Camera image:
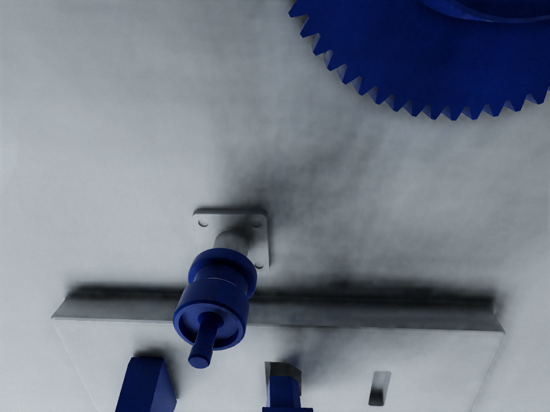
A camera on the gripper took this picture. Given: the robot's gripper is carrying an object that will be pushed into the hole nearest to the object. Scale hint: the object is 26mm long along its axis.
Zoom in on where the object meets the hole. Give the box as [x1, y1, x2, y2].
[230, 312, 330, 412]
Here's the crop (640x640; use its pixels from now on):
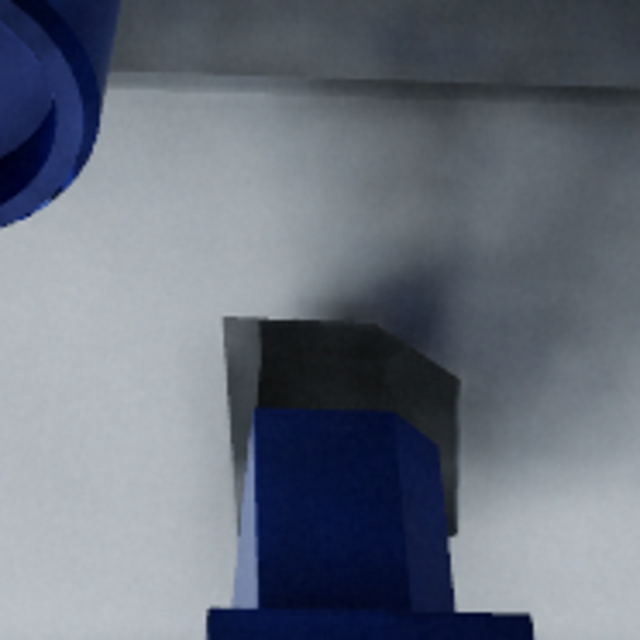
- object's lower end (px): (330, 541)
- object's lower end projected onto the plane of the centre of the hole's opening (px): (334, 461)
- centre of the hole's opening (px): (335, 453)
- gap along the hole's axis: 3.7 mm
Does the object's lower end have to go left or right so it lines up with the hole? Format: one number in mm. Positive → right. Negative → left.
0.0
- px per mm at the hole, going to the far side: 13.5
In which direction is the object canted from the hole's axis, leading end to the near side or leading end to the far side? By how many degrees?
far side, 5 degrees
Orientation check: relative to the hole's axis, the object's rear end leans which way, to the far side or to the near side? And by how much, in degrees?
near side, 5 degrees
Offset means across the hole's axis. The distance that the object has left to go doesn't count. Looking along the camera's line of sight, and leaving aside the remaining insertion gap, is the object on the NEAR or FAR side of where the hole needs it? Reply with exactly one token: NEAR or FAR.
FAR
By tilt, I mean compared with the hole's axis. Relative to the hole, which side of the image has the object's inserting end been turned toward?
Left
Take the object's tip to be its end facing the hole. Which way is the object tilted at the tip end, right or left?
Left
